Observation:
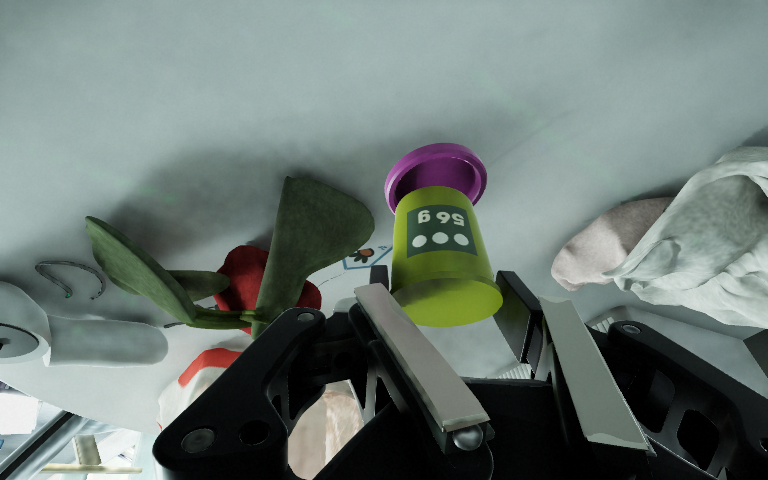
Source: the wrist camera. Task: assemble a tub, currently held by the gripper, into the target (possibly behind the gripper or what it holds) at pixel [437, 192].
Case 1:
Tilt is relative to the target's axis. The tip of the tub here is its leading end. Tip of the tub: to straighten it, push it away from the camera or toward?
Away
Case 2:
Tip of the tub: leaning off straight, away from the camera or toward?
Toward
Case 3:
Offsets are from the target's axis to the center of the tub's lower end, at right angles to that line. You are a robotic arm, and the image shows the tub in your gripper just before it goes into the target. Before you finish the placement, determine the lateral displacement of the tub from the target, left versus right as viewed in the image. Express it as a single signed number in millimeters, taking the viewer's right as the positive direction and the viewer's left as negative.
-4.3 mm
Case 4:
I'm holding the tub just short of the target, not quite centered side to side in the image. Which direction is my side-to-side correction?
Rightward.
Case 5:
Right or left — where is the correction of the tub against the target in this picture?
Right
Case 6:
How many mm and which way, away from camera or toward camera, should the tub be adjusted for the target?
2.6 mm toward the camera.
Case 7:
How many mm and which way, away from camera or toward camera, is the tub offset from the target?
2.6 mm away from the camera.
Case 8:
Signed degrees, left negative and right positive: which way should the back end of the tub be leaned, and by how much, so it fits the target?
+10.1°
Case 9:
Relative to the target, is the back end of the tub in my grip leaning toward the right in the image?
No
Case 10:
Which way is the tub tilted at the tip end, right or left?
Right
